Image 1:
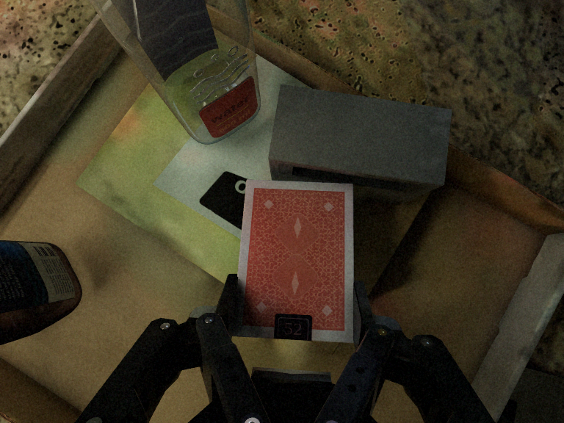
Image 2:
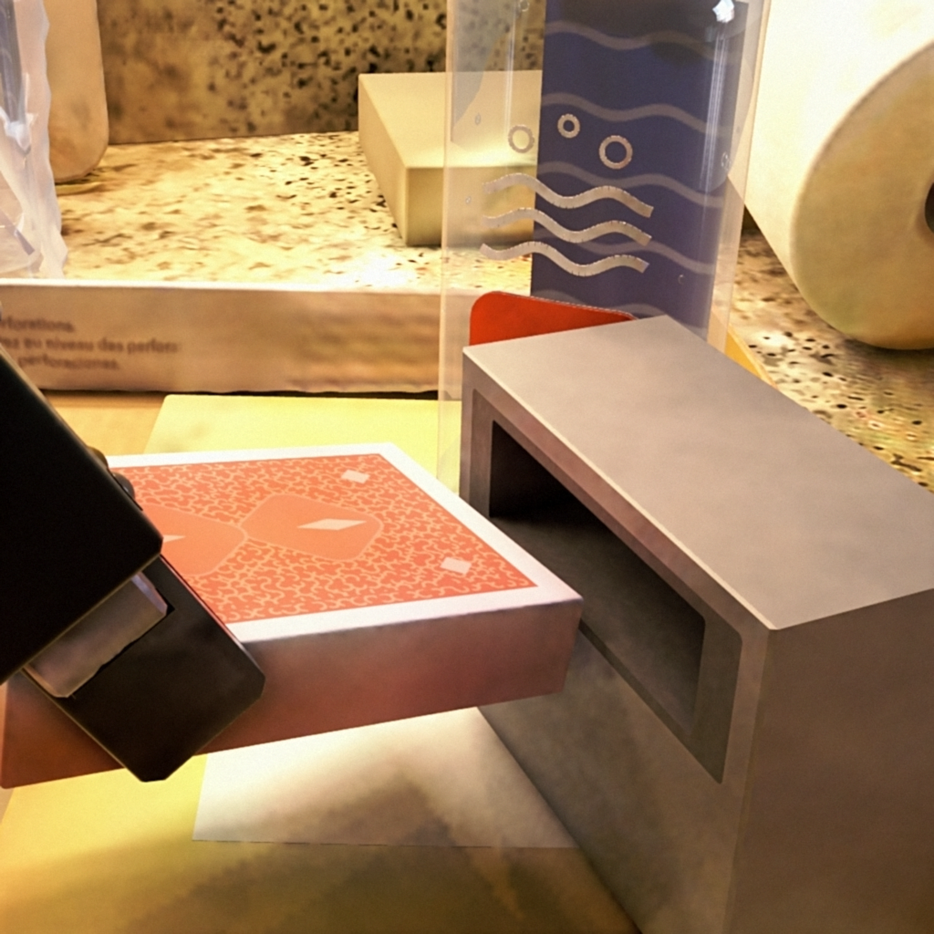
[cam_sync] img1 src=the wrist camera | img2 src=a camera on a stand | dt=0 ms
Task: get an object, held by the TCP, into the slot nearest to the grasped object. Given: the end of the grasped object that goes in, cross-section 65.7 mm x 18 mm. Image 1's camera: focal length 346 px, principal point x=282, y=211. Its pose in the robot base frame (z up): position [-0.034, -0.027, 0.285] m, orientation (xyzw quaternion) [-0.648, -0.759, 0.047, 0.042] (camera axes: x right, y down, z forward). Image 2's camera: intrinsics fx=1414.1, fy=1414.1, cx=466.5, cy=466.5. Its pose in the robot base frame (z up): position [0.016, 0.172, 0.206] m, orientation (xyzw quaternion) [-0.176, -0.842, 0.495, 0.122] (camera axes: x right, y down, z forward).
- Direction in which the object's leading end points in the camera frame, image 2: [0.84, -0.06, 0.54]
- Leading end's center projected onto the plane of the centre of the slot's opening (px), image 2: x=500, y=549
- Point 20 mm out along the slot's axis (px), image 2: x=469, y=587

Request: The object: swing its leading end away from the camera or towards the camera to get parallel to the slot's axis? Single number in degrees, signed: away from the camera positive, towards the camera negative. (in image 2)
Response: -11

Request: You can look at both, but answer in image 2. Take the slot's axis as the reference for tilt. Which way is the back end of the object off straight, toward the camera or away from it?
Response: Toward the camera, by 11°.
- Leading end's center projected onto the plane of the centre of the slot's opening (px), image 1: x=300, y=177

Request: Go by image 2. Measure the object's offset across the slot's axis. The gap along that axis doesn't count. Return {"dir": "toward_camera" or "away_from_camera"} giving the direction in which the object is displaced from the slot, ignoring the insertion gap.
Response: {"dir": "away_from_camera"}

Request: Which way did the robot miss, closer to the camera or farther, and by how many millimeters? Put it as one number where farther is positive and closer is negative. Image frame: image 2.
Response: +31.5 mm
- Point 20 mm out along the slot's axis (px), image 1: x=344, y=212
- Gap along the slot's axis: 5.9 mm
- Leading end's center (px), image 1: x=299, y=186
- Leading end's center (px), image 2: x=471, y=555
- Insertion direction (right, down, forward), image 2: [0.91, -0.18, 0.38]
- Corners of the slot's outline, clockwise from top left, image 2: x=492, y=416, x=706, y=620, x=690, y=737, x=488, y=517
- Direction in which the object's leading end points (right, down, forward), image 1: [0.05, -0.95, 0.31]

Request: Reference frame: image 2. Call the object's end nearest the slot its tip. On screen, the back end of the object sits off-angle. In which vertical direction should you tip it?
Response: Down

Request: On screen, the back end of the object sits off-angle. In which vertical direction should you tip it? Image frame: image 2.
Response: Down
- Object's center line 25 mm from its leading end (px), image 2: x=348, y=569
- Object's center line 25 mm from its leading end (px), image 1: x=297, y=224
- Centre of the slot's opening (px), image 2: x=582, y=561

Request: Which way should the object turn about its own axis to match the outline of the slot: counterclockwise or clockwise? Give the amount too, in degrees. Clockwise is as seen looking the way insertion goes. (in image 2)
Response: 2° clockwise

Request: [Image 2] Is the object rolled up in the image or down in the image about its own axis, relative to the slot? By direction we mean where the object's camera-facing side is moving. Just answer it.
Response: Up
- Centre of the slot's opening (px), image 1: x=349, y=179
